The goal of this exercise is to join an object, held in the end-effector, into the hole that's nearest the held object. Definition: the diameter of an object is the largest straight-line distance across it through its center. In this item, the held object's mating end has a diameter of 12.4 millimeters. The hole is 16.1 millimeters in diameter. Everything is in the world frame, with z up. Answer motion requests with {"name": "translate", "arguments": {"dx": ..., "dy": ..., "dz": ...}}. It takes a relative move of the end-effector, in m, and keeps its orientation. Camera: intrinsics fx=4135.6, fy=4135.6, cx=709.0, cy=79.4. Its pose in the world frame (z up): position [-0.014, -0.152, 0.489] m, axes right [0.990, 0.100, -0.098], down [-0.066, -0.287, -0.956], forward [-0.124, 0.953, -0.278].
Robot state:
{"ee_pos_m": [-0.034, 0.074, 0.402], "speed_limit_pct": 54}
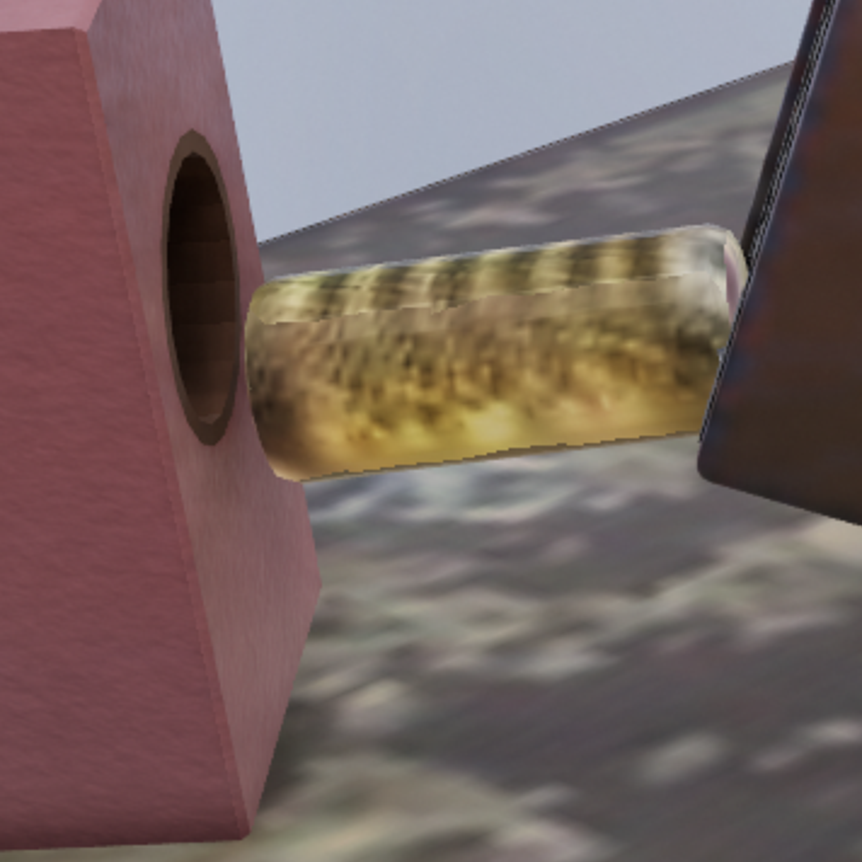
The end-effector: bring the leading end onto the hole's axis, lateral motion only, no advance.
{"name": "translate", "arguments": {"dx": 0.000, "dy": 0.000, "dz": 0.006}}
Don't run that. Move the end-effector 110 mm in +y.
{"name": "translate", "arguments": {"dx": 0.000, "dy": 0.110, "dz": 0.000}}
